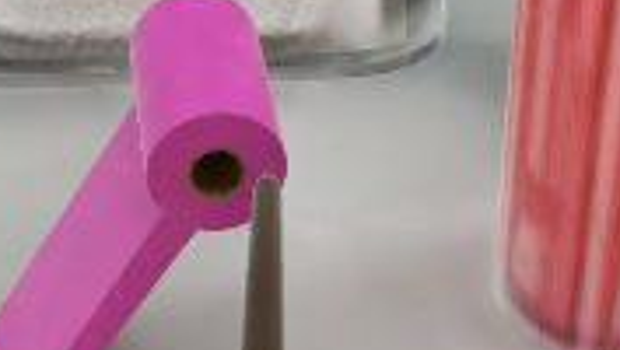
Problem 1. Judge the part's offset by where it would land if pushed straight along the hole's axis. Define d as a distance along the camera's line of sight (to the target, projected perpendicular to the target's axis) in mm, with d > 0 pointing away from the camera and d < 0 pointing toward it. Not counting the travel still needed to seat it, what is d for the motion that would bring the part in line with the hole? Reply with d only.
3.3
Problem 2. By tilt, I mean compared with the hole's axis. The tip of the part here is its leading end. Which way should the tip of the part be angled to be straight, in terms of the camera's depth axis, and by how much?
Toward the camera, 11.2°
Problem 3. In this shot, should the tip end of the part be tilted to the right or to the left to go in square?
It should be tilted to the left.
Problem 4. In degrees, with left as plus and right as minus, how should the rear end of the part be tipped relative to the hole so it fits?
-5.7°
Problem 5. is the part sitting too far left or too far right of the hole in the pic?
too far right
